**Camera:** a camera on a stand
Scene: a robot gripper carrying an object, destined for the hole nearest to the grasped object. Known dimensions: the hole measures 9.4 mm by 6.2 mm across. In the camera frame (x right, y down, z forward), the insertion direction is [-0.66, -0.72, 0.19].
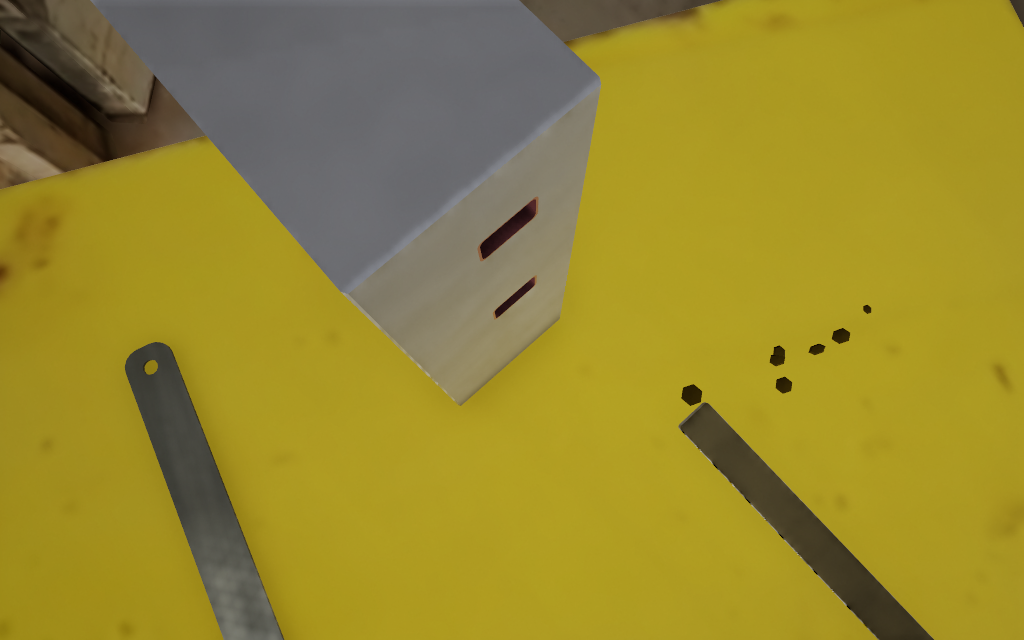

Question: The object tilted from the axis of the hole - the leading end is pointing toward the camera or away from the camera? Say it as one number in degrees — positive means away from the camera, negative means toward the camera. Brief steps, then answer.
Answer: If it were straight, the object would be seen about 95° from end-on
It's seen about 100° from end-on
Its back end leans 100 - 95 = 5° away from the camera, so its leading end points toward the camera
Answer: -5
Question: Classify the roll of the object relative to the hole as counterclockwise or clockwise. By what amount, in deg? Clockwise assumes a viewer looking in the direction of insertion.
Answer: 9° counterclockwise
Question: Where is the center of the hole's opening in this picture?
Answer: (515, 297)
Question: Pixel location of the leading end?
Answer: (691, 414)
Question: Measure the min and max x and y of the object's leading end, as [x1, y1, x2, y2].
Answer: [676, 400, 707, 427]
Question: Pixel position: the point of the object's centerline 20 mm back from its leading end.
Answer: (779, 506)
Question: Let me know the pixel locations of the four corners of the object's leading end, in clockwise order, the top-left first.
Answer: (676, 426), (704, 400), (707, 401), (679, 427)
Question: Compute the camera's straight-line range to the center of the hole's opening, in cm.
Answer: 11.8 cm
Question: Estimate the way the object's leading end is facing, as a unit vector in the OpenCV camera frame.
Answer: [-0.68, -0.73, 0.11]
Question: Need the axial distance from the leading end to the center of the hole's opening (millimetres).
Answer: 34.8
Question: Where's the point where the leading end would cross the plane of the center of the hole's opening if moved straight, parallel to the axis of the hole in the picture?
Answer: (548, 263)
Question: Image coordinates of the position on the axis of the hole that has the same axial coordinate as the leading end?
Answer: (653, 447)
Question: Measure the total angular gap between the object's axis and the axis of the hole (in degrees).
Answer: 5
